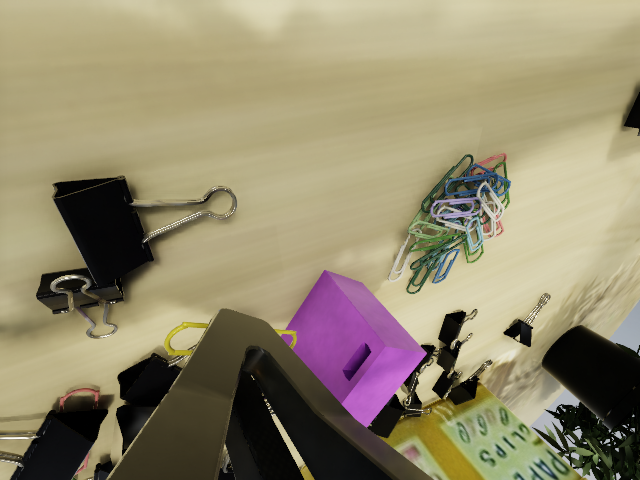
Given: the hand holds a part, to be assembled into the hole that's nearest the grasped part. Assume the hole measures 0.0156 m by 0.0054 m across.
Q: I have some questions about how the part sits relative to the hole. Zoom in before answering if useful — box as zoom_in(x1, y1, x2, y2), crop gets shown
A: zoom_in(280, 330, 400, 450)
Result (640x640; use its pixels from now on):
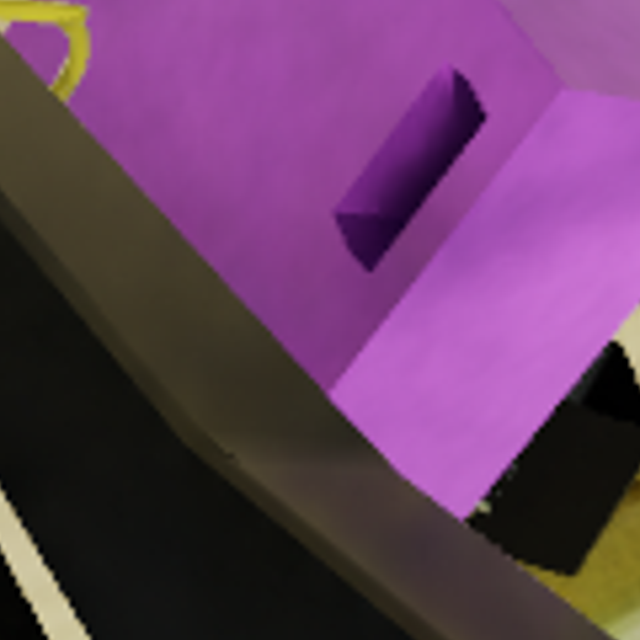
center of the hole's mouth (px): (407, 166)
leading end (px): (75, 82)
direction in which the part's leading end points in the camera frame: [0.67, 0.27, 0.69]
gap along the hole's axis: 28.1 mm
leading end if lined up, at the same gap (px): (93, 132)
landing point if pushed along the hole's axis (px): (384, 122)

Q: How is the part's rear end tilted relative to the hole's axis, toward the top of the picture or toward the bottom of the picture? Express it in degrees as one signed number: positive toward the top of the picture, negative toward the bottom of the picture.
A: -4

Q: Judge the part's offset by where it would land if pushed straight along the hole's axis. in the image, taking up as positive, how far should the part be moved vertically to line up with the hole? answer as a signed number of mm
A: -2.7 mm

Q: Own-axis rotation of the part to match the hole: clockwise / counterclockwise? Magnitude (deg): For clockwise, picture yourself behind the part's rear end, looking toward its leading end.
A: clockwise, 3°

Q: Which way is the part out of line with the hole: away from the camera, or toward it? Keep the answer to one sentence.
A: It is out of line away from the camera.

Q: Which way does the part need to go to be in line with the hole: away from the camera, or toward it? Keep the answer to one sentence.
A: It needs to go toward the camera.

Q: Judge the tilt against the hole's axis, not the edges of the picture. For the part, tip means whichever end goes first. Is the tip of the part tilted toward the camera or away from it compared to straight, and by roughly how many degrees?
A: Away from the camera, 6°
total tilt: 7°
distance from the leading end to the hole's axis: 3.6 mm
